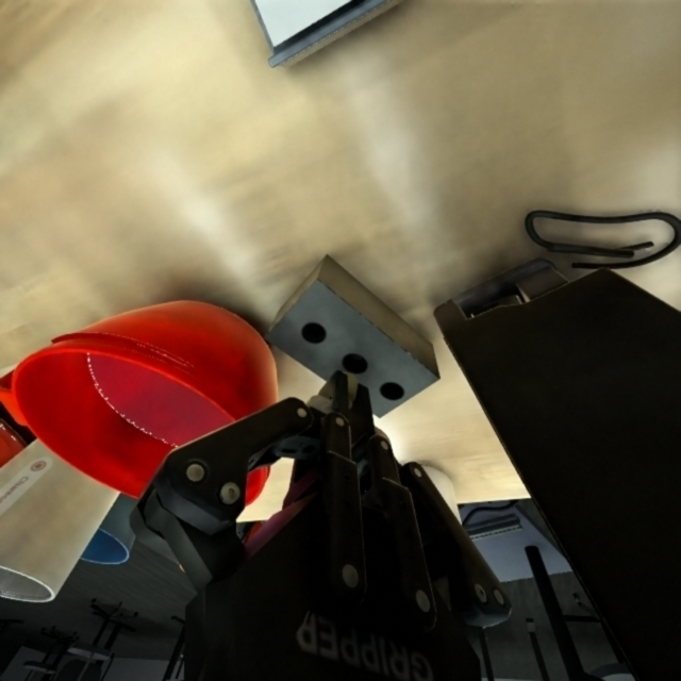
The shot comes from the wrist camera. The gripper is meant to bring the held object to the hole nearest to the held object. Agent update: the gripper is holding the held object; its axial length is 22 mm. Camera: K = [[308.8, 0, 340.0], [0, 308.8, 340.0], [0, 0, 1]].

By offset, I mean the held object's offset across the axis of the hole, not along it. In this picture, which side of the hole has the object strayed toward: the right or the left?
It has strayed toward the left.

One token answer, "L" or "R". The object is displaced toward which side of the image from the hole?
L

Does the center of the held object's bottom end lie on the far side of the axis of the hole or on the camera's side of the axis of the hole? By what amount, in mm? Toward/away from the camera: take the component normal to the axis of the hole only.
6.5 mm to the far side

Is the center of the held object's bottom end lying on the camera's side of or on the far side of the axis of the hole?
Far side

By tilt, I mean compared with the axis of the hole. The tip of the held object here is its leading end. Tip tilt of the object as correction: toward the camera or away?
As correction, the tip should be tilted 8° away from the camera.

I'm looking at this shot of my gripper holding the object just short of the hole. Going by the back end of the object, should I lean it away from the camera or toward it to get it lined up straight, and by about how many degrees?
Toward the camera, 8°
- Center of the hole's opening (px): (354, 363)
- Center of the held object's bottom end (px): (347, 378)
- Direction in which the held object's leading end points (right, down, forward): [0.19, -0.67, 0.72]
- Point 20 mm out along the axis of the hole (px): (352, 387)
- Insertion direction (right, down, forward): [0.11, -0.57, 0.81]

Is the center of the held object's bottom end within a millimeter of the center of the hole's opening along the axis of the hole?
No
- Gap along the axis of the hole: 6.2 mm
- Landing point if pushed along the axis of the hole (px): (348, 371)
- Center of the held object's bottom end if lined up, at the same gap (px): (354, 370)
